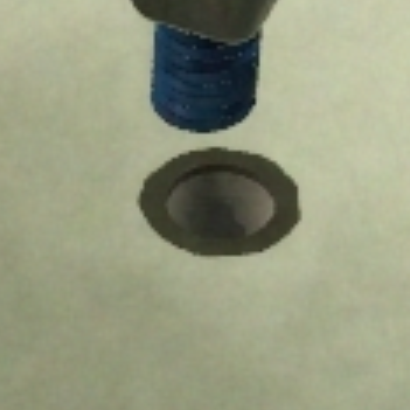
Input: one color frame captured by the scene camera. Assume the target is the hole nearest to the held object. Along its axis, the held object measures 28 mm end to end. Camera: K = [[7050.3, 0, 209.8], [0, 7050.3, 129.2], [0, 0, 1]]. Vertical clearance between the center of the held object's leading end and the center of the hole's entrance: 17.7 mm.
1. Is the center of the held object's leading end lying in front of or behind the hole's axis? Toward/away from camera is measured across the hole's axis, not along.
In front
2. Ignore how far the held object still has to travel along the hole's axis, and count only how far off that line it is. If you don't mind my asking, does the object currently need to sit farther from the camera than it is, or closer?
farther
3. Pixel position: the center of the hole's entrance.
[220, 201]
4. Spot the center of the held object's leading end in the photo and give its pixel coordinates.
[203, 100]
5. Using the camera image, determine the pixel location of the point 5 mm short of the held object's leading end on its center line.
[206, 54]
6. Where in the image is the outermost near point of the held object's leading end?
[201, 137]
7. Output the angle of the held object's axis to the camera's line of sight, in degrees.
46.3 degrees
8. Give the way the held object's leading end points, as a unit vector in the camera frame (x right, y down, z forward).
[-0.05, 0.72, 0.69]
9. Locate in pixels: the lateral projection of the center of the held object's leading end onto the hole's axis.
[226, 40]
